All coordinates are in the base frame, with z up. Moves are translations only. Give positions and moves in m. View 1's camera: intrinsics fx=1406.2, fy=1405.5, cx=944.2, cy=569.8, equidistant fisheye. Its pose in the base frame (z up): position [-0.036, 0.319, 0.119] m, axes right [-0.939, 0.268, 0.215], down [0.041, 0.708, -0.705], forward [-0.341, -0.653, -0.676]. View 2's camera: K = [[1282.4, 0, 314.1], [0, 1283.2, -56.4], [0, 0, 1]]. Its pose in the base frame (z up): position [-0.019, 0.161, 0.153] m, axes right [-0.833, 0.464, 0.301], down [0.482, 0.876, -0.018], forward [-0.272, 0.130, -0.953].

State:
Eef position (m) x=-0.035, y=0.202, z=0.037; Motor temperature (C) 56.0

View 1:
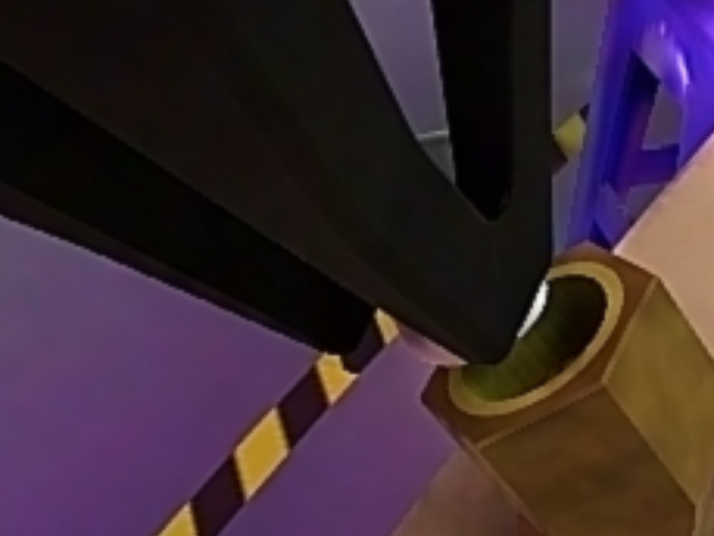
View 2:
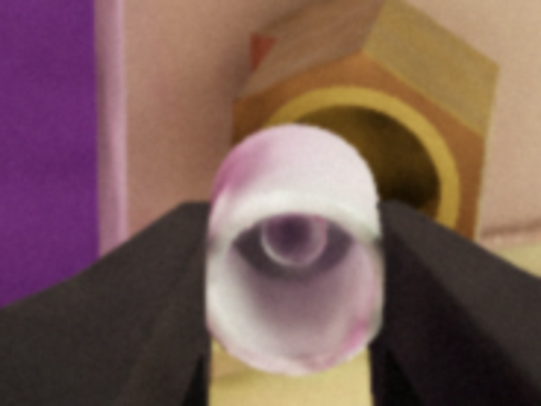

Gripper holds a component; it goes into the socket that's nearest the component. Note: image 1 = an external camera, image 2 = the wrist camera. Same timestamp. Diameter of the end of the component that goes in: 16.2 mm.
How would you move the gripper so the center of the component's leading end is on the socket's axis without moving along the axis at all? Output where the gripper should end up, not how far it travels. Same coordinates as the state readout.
x=-0.039, y=0.205, z=0.039
